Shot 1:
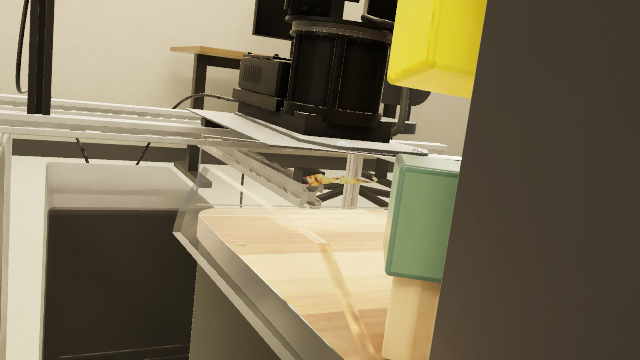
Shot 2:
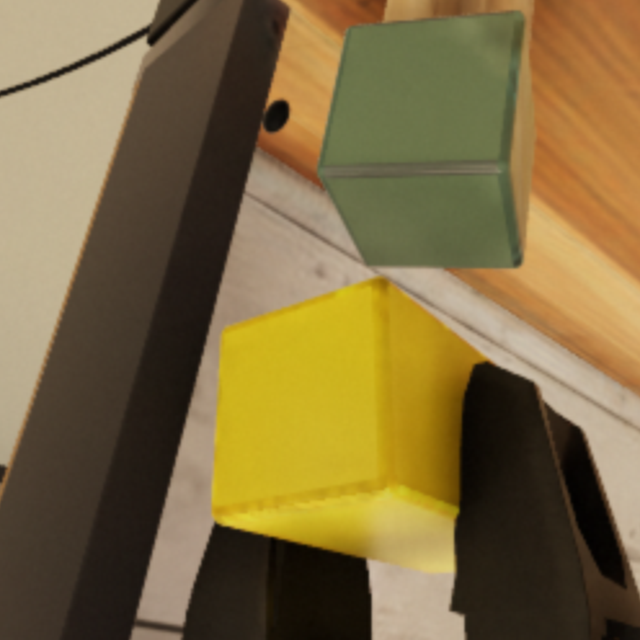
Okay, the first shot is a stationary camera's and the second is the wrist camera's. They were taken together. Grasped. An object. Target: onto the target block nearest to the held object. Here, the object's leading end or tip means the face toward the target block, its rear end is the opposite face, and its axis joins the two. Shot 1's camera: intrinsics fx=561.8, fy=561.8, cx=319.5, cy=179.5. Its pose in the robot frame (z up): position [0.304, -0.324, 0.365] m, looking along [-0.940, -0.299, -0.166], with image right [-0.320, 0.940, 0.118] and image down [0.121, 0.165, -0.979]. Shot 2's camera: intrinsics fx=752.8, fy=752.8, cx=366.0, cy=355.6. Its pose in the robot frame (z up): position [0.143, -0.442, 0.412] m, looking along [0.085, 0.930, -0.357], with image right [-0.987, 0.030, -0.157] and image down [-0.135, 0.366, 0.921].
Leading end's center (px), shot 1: (510,96)
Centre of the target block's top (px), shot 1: (451,164)
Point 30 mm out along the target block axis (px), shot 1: (469,53)
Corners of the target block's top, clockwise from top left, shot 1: (396,152), (495,165), (519,180), (398,164)
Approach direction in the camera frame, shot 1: [-0.12, 0.98, 0.17]
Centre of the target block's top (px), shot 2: (424,226)
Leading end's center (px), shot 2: (407,369)
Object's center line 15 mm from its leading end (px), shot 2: (410,457)
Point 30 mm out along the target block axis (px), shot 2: (398,402)
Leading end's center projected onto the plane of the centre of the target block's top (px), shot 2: (423,263)
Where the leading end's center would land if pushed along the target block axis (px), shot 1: (497,171)

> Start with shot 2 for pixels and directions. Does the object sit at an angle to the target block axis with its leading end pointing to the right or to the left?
Left

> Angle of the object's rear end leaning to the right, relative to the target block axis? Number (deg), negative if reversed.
10

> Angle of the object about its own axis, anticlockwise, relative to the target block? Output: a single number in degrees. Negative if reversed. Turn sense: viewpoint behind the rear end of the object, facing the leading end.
19

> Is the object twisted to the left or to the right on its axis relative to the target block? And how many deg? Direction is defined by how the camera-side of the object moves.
19° left

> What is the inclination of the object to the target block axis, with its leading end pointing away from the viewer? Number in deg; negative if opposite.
3

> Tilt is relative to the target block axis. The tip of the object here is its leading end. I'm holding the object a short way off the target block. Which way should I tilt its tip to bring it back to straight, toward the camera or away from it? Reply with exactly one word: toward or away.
toward

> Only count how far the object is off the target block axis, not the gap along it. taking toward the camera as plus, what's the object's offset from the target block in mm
-12.3 mm

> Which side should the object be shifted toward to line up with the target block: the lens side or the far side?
the lens side

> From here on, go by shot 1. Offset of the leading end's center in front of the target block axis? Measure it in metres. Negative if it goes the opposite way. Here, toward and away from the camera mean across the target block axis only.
0.0003

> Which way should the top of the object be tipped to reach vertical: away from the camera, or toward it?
toward

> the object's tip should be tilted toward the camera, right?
no
